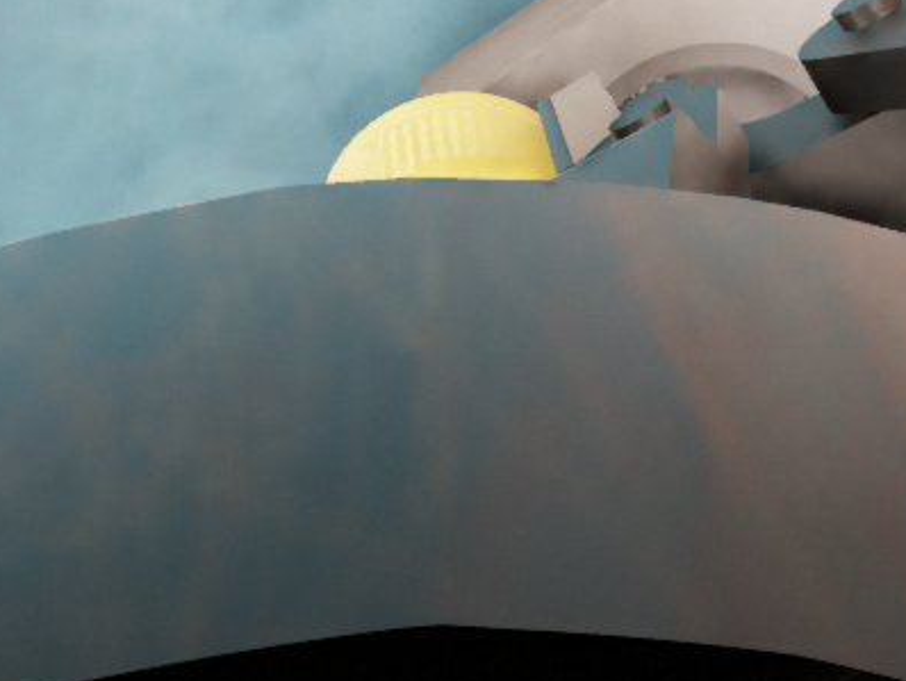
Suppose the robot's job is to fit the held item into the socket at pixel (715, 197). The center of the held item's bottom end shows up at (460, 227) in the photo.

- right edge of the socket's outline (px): (850, 170)
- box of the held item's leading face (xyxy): [317, 92, 598, 357]
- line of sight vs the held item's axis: 21 degrees
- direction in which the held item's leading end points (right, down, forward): [-0.12, -0.26, 0.96]
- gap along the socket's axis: 0.010 m
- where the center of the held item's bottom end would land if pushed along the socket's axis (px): (460, 195)
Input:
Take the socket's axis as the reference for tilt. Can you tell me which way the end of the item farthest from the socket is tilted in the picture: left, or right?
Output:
Right
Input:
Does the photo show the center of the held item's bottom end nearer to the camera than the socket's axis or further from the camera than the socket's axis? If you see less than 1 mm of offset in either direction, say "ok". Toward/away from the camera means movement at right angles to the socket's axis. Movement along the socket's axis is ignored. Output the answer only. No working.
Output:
nearer
